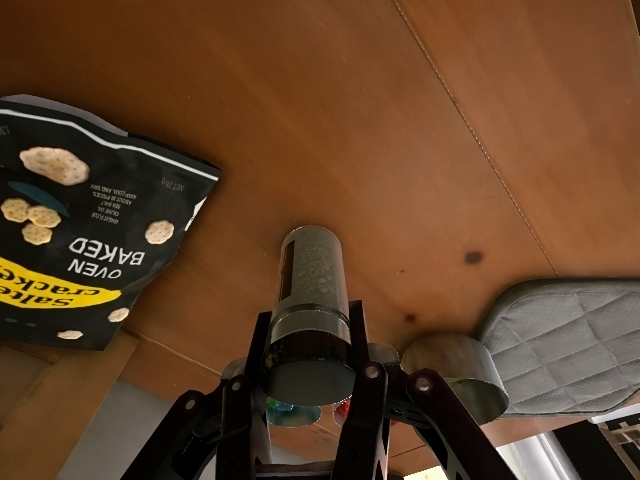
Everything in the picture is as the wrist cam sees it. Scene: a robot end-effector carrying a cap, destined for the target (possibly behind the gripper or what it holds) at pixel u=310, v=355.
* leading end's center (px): (310, 359)
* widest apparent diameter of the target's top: 82 px
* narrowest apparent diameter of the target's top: 49 px
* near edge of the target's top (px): (311, 328)
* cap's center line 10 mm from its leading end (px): (310, 380)
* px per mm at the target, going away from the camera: 1.2
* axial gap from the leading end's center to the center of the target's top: 4.4 mm
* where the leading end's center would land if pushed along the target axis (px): (310, 351)
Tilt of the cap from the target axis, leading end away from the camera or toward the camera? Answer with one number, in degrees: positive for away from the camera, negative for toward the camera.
-4
